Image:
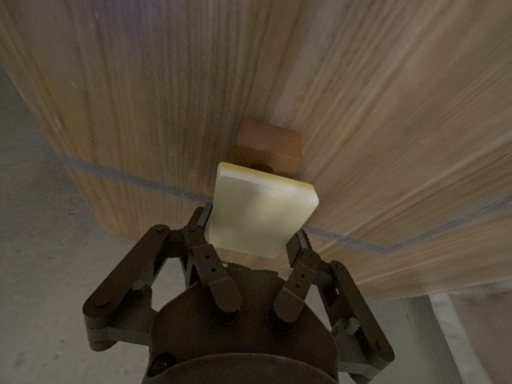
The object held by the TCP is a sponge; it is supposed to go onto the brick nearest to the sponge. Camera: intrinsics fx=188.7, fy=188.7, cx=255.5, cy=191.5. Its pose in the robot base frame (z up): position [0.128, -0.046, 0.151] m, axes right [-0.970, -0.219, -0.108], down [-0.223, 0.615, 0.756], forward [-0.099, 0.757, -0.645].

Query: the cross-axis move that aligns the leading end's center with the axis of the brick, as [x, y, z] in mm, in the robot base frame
[1.0, -8.6, 0.0]
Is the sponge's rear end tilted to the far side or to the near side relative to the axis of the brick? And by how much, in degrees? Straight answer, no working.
Near side, 3°
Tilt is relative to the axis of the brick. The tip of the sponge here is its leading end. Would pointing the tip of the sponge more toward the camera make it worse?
No
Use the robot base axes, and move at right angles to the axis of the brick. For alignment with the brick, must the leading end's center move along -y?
Yes
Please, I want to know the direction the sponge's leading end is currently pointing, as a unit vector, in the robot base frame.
[0.00, 0.04, -1.00]
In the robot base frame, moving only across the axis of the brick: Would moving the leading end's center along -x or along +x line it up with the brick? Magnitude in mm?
+x, 1.0 mm
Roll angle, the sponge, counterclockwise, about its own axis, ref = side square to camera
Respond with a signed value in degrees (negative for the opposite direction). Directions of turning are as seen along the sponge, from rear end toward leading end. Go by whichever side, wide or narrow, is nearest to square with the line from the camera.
-9
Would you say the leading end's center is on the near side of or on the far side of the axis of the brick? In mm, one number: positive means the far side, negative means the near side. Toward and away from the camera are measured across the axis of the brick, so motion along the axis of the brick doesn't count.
8.6
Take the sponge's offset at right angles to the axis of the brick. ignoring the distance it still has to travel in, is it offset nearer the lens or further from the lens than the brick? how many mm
further from the lens, 8.6 mm
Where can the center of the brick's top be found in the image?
(255, 193)
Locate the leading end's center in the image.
(252, 212)
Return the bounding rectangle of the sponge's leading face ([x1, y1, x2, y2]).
[210, 159, 314, 244]
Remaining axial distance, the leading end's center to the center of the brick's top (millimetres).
15.1 mm
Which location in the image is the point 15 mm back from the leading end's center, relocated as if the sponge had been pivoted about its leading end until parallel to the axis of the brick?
(250, 226)
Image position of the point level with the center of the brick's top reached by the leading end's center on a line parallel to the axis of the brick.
(254, 199)
